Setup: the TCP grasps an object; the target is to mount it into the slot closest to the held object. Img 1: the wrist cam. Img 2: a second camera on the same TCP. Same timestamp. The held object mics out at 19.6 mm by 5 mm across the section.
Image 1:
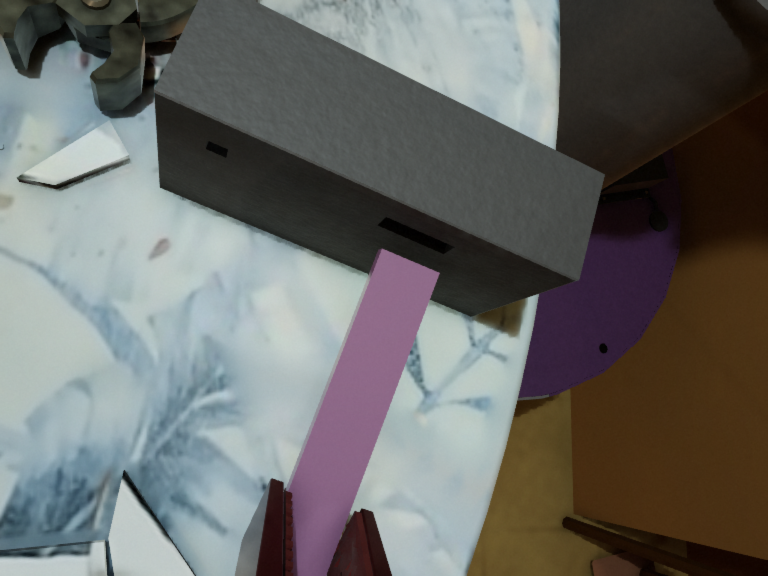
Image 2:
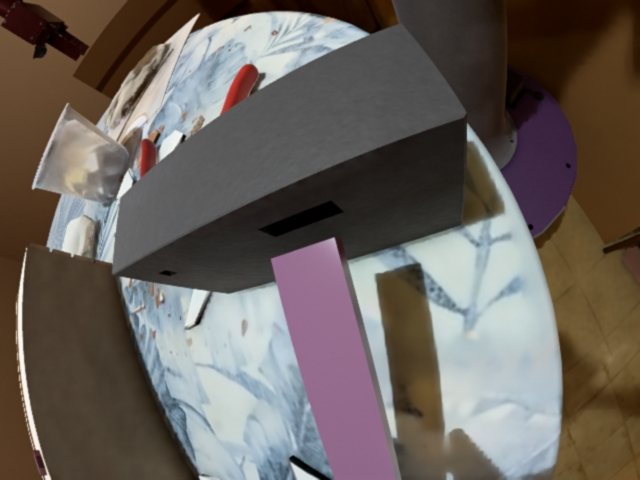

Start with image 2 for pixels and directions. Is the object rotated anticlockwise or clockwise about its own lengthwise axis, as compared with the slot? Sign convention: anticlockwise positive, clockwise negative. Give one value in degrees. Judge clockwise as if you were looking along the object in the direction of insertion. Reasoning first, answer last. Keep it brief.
Across its leading end, its midline runs from [275, 258] to [337, 238]
Matched to the slot, that would run from [275, 258] to [338, 238]
So it's rolled about 0°
=> 0
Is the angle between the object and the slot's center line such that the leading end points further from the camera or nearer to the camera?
Nearer
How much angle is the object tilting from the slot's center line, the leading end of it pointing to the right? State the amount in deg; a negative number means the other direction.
-5
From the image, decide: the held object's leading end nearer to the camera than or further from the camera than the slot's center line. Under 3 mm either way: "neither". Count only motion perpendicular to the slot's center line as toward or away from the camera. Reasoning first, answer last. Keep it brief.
Image 2: leading end at [305, 248], slot at [300, 220]
Image 1: leading end at [409, 261], slot at [415, 236]
Let g be the gap along the axis, d the offset away from image 2's camera, and s the offset to the right in image 2
s ≈ 0.1 mm
In image 2 it looks 7.7 mm out along the axis: 0.91 g + 0.41 d = 7.7
In image 1 it looks 0.4 mm across the axis (right is positive): -0.66 d + 0.75 s = 0.4
Solving: g = 8.7 mm, d = -0.5 mm
=> neither
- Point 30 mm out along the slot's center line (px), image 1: [386, 325]
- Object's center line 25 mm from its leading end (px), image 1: [380, 337]
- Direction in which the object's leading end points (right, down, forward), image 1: [0.36, -0.93, 0.10]
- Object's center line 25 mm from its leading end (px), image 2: [328, 339]
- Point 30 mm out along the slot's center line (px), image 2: [317, 328]
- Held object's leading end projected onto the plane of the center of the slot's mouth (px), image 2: [300, 219]
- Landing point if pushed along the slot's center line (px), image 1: [417, 236]
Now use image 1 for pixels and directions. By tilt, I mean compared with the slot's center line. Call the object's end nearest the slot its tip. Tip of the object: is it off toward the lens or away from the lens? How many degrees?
Toward the lens, 11°
